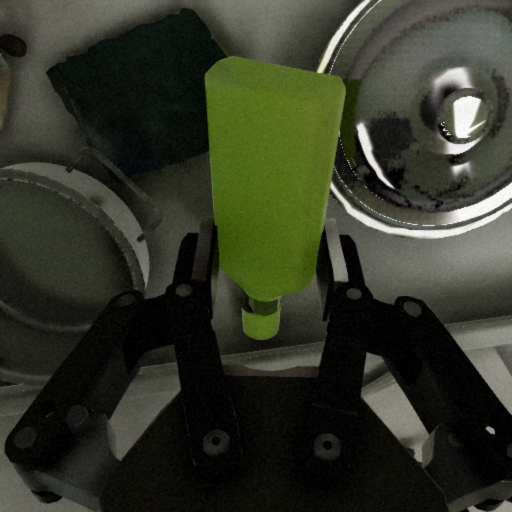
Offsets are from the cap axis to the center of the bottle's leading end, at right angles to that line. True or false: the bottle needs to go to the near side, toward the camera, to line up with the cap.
False
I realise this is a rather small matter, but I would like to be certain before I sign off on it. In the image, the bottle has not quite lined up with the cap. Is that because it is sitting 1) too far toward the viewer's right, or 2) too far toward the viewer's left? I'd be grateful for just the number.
1
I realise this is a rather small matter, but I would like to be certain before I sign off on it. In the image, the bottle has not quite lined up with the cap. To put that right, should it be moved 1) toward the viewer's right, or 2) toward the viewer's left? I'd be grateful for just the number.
2
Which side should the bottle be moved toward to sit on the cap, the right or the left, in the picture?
left
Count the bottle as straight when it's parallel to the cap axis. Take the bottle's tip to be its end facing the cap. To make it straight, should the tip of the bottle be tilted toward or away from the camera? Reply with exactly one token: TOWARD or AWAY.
TOWARD
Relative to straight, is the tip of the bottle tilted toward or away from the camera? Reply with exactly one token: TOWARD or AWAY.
AWAY
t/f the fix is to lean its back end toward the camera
false
